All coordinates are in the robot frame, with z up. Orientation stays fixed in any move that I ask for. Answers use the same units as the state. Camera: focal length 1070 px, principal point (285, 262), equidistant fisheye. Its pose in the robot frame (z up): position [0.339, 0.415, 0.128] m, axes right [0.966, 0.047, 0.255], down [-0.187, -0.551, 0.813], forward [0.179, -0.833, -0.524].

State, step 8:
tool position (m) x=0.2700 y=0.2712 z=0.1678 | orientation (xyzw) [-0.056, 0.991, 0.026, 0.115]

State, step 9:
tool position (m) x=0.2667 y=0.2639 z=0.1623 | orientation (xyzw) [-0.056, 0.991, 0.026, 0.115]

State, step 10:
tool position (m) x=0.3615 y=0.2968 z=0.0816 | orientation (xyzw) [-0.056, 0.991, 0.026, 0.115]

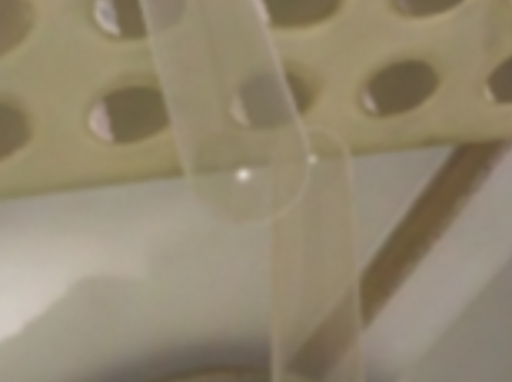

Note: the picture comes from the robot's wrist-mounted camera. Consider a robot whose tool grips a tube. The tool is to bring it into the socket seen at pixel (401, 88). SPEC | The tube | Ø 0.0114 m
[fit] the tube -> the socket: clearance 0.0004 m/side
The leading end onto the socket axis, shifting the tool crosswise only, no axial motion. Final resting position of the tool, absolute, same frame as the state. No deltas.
x=0.3794 y=0.2919 z=0.0816
